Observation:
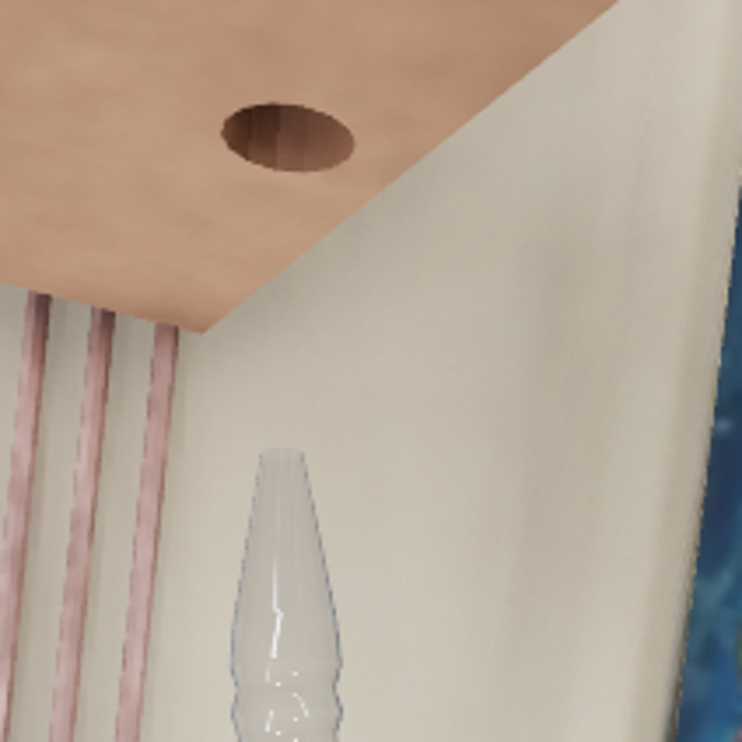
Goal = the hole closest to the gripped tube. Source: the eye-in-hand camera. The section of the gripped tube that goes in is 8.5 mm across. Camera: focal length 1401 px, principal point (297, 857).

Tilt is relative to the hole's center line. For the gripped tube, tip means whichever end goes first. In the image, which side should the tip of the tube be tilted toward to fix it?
Right
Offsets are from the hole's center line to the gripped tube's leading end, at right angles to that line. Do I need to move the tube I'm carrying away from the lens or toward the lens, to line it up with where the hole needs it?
I need to move it away from the lens.
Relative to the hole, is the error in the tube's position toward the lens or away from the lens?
Toward the lens
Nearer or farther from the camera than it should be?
nearer
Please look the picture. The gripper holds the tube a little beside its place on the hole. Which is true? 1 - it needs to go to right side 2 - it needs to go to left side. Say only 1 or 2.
2
